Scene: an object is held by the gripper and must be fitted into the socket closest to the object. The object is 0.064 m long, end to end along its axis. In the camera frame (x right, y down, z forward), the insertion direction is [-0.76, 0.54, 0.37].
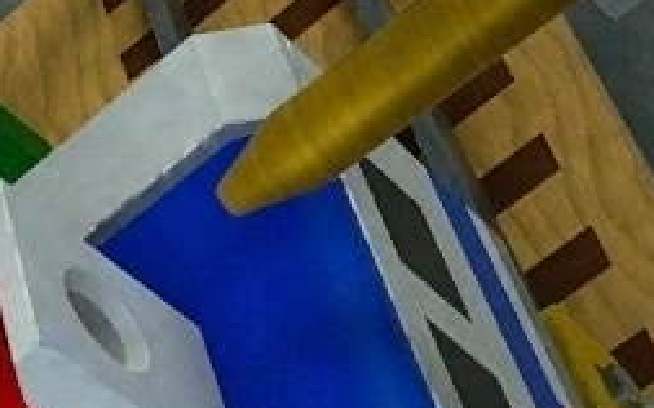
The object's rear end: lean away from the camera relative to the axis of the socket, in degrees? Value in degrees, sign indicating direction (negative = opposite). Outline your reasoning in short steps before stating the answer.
Leading end at (226, 201)
20 mm back along its center line: (409, 66)
If it were straight, that would be at (408, 63)
The difference has a component of 0.0 px towards the camera
At about 1.86 px/mm, that's 0.0 / 1.86 = 0.0 mm
Its rear end leans asin(0.0 / 20) = 0° that way
=> 0
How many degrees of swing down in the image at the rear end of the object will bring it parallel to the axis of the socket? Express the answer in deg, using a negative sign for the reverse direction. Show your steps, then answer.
Leading end at (226, 201)
20 mm back along its center line: (409, 66)
If it were straight, that would be at (408, 63)
The difference has a component of 2.7 px down in the image
At about 11.73 px/mm, that's 2.7 / 11.73 = 0.2 mm
Its rear end leans asin(0.2 / 20) = 1° that way, so its leading end points up in the image
=> -1
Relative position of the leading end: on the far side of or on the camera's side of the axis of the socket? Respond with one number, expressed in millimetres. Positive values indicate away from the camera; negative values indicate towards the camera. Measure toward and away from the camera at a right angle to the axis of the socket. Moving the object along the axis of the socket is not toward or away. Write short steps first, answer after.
Leading end at (226, 201), socket at (105, 320)
Gap along the axis ≈ 14.4 mm
Pushed straight in, it lands at (105, 294)
Its miss has a component of 15.7 px away from the camera
Scale that way ≈ 3.65 px/mm
Offset = 15.7 / 3.65 = 4.3 mm
=> 4.3
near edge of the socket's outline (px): (90, 332)
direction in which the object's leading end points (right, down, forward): [-0.76, 0.53, 0.37]
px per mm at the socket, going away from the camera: 3.7
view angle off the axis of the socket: 70°
